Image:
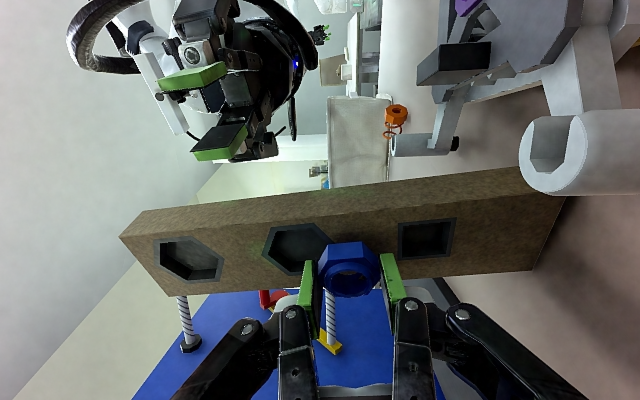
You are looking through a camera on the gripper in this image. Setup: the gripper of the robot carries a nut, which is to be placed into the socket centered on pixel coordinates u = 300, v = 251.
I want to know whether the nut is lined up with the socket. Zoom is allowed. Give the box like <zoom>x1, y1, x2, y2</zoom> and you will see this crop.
<zoom>240, 110, 480, 350</zoom>
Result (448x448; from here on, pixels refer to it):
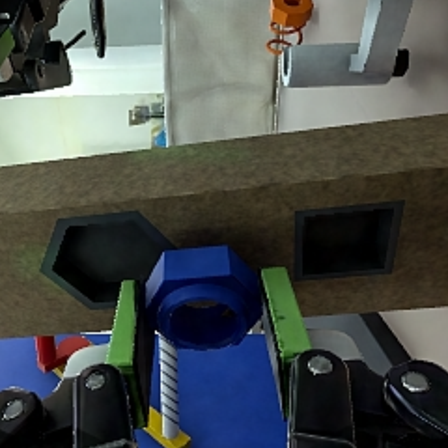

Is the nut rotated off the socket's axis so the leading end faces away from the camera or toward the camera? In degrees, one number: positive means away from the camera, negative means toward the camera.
0.6

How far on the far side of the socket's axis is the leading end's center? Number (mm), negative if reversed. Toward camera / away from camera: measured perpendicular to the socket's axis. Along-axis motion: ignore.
-3.8

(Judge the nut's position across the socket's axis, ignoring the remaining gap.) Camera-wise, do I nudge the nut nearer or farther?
farther
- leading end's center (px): [201, 284]
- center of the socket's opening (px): [112, 264]
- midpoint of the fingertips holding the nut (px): [203, 297]
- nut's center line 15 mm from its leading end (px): [203, 322]
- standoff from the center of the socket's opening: 10.8 mm
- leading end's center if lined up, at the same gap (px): [108, 288]
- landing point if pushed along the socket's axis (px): [199, 260]
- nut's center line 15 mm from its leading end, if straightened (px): [203, 323]
